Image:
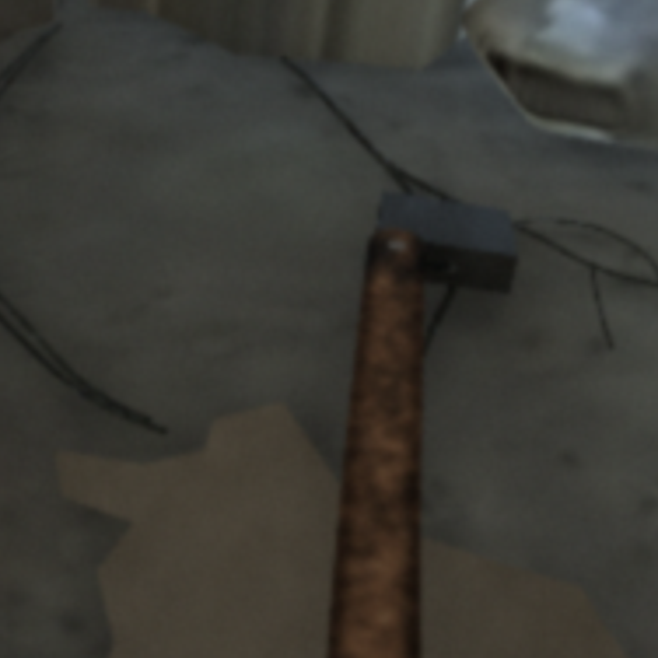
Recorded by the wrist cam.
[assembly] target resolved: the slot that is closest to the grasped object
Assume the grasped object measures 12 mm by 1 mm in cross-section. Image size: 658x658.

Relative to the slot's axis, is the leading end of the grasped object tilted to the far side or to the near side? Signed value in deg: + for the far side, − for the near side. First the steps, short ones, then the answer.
If it were straight, the grasped object would be seen about 22° from end-on
It's seen about 28° from end-on
Its back end leans 28 - 22 = 6° to the far side, so its leading end points to the near side
Answer: -6

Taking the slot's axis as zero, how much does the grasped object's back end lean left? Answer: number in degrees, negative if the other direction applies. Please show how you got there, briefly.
Leading end at [398, 231]
50 mm back along its center line: [388, 366]
If it were straight, that would be at [393, 339]
The difference has a component of 4.9 px left
At about 5.8 px/mm, that's 4.9 / 5.8 = 0.8 mm
Its back end leans asin(0.8 / 50) = 1° that way, so its leading end points right
Answer: 1

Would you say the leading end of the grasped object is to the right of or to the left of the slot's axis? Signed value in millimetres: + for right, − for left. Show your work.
Leading end at [398, 231], slot at [421, 263]
Gap along the axis ≈ 2.0 mm
Pushed straight in, it lands at [398, 227]
Its miss has a component of 24.4 px left
Scale that way ≈ 4.62 px/mm
Offset = 24.4 / 4.62 = 5.3 mm
Answer: -5.3

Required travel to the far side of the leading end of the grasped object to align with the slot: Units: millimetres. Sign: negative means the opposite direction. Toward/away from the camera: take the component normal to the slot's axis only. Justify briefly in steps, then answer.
Leading end at [398, 231], slot at [421, 263]
Gap along the axis ≈ 2.0 mm
Pushed straight in, it lands at [398, 227]
Its miss has a component of 35.9 px to the near side
Scale that way ≈ 4.28 px/mm
Offset = 35.9 / 4.28 = 8.4 mm
Answer: 8.4
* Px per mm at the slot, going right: 4.6
